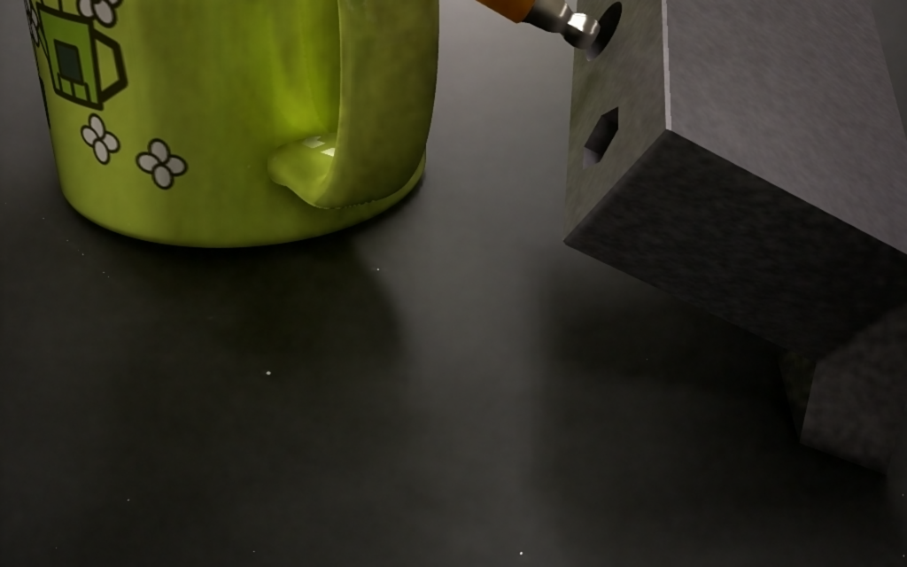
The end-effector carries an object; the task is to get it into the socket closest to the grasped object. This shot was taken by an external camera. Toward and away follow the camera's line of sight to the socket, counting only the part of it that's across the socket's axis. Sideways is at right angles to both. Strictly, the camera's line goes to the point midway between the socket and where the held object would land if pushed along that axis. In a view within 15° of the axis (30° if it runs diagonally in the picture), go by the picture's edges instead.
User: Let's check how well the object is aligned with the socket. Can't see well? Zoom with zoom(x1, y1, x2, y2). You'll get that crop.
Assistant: zoom(520, 0, 690, 170)
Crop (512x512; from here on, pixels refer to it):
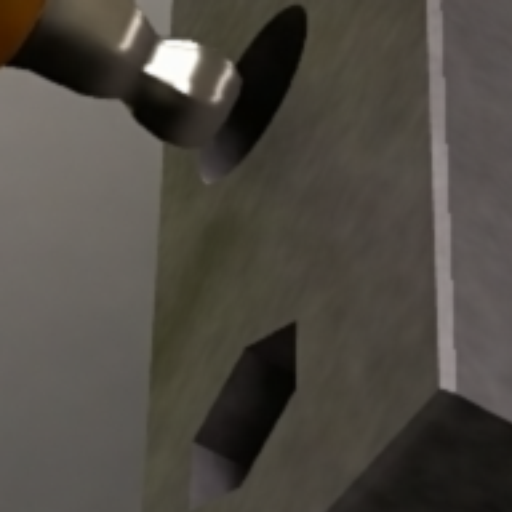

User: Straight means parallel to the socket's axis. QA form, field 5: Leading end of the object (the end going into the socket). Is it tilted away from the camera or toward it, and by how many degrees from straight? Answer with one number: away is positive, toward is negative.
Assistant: -5.4°

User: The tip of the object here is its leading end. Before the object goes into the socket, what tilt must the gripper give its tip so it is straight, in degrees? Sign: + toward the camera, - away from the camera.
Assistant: -5.4°

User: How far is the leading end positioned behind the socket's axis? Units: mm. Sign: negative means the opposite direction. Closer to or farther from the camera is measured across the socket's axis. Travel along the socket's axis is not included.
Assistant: -5

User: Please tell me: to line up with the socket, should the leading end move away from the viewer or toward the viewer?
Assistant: Away

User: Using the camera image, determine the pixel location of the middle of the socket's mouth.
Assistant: (251, 94)

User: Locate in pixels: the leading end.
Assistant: (222, 114)

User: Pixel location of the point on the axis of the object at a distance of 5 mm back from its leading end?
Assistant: (137, 65)

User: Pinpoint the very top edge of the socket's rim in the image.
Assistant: (300, 4)

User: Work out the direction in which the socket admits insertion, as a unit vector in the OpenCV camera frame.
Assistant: [0.88, 0.39, 0.28]

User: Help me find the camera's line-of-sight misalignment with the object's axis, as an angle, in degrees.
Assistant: 78.1

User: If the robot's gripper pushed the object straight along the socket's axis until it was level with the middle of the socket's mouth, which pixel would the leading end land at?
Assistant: (262, 136)

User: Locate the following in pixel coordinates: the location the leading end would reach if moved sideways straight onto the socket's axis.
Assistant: (212, 72)

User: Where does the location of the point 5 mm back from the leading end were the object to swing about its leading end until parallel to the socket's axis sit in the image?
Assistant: (137, 68)

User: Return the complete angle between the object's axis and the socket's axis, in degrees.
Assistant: 5.6
